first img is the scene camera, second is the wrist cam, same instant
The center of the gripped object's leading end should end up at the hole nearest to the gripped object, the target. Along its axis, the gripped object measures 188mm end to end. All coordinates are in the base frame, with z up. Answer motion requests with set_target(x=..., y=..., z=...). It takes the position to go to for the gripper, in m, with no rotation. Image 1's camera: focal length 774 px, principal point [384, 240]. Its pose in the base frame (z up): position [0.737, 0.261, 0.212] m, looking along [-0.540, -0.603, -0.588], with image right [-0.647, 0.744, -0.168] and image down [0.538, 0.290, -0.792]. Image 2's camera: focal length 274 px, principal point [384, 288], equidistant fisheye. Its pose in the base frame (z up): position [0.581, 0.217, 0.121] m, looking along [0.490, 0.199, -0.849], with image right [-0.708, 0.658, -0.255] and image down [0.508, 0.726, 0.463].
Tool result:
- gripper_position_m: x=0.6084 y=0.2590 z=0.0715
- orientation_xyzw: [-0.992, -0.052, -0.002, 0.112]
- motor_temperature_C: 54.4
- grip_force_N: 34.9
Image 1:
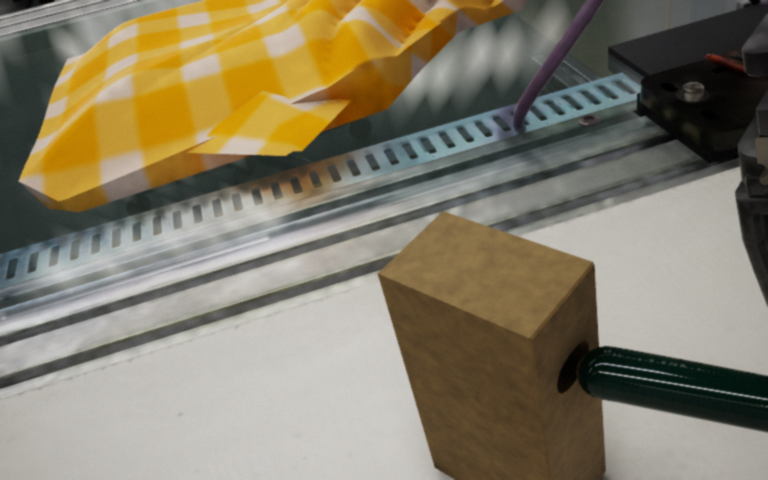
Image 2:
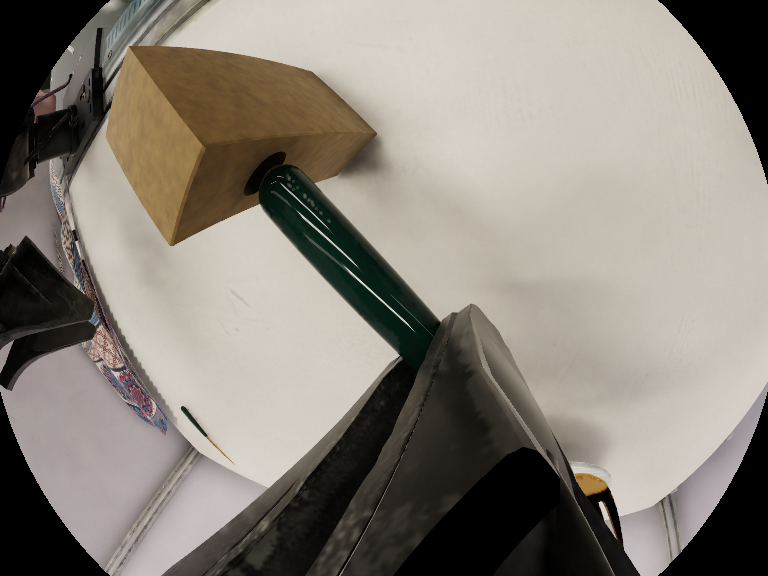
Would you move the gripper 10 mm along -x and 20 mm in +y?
set_target(x=0.5984, y=0.2790, z=0.0715)

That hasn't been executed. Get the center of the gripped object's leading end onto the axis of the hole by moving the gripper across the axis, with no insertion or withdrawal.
set_target(x=0.6090, y=0.2590, z=0.0712)
